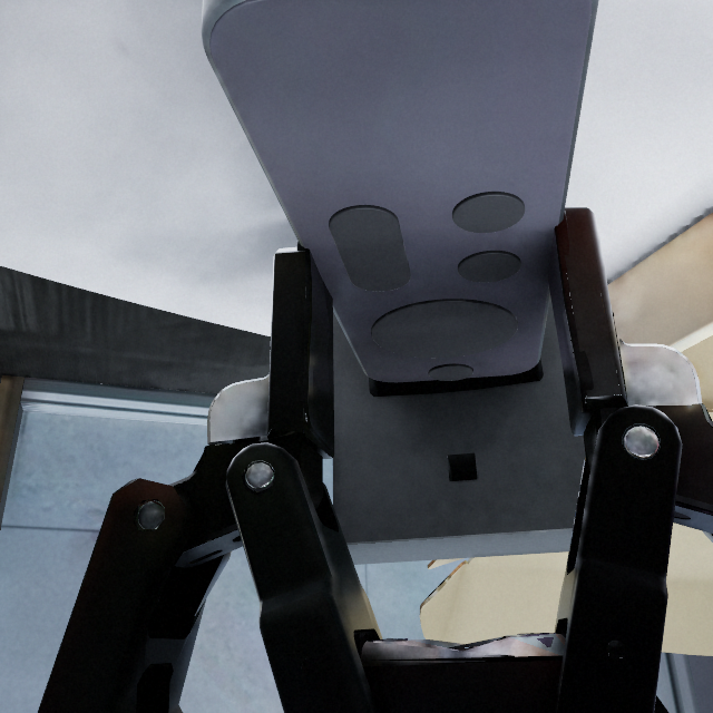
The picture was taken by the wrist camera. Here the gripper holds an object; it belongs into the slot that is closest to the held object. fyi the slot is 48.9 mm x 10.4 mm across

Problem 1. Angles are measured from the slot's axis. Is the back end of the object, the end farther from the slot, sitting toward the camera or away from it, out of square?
Toward the camera
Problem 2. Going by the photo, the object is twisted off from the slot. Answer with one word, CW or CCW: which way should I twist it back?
CCW
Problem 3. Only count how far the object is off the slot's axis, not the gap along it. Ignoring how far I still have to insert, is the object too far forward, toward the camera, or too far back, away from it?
It's too far back.
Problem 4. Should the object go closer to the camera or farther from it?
Closer
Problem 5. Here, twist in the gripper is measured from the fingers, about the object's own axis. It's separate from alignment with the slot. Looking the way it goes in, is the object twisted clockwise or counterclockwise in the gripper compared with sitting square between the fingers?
It's twisted clockwise in the gripper.
